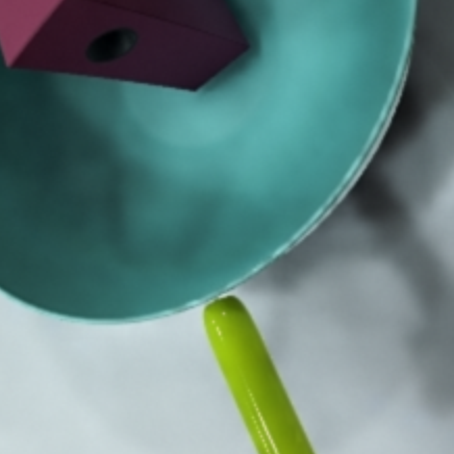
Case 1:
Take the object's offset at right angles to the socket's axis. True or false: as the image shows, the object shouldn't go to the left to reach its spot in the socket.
True
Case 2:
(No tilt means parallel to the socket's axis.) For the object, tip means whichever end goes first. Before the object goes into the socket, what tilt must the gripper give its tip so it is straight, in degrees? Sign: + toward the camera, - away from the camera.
+9°
